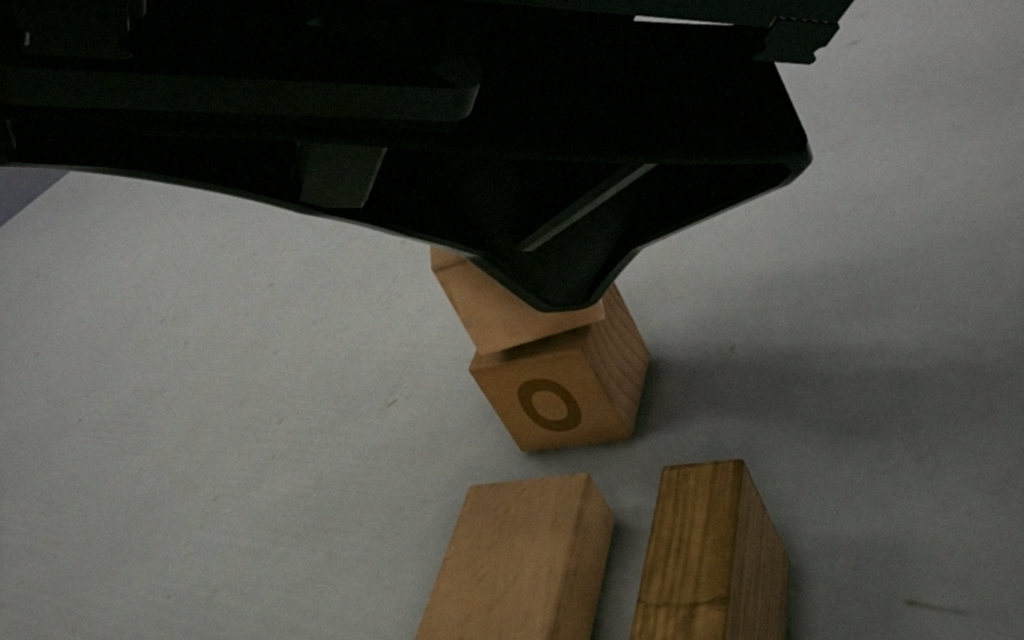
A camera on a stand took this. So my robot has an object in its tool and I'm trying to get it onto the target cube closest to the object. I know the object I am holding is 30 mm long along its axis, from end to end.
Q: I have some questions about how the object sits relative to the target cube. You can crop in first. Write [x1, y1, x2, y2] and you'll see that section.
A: [370, 130, 680, 440]
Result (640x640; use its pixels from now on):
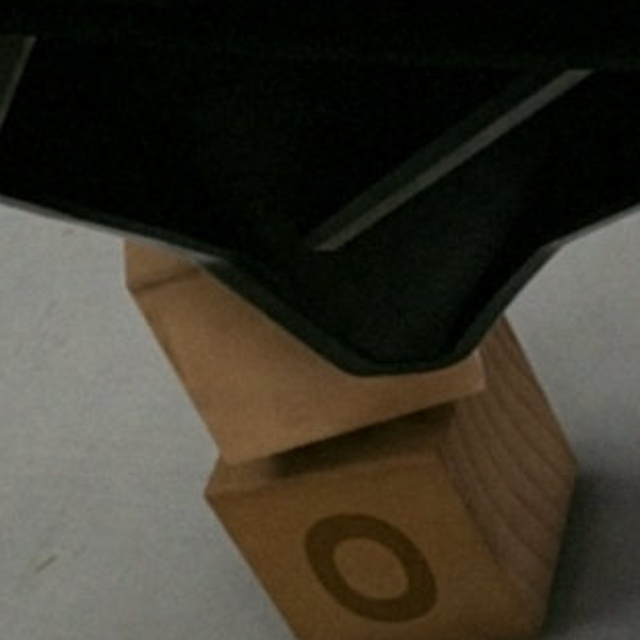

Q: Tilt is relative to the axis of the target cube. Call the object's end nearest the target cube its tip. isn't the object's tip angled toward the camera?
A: no

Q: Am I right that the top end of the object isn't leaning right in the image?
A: No

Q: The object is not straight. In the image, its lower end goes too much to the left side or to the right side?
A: left

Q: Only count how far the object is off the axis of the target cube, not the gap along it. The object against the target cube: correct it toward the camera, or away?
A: toward the camera

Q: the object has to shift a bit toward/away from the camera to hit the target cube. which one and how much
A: toward, 1.2 mm

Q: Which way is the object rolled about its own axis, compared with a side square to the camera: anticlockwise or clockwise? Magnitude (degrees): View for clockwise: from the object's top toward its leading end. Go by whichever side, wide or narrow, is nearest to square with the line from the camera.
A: clockwise, 11 degrees

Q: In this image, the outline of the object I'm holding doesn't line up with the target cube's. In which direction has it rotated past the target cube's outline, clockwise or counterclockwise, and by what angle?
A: Counterclockwise, 18°.

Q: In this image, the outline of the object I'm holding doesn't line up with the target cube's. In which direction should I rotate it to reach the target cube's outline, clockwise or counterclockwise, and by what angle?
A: Clockwise, 18°.
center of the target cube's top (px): (346, 385)
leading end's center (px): (341, 336)
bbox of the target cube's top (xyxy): [196, 277, 491, 496]
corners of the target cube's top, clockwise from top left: (268, 325), (491, 277), (438, 455), (196, 496)
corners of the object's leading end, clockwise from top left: (211, 285), (447, 210), (488, 393), (228, 471)
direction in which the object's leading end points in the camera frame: [0.32, 0.63, 0.70]
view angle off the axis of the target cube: 58 degrees
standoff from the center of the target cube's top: 5.3 mm
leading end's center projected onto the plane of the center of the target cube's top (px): (360, 370)
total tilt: 13 degrees
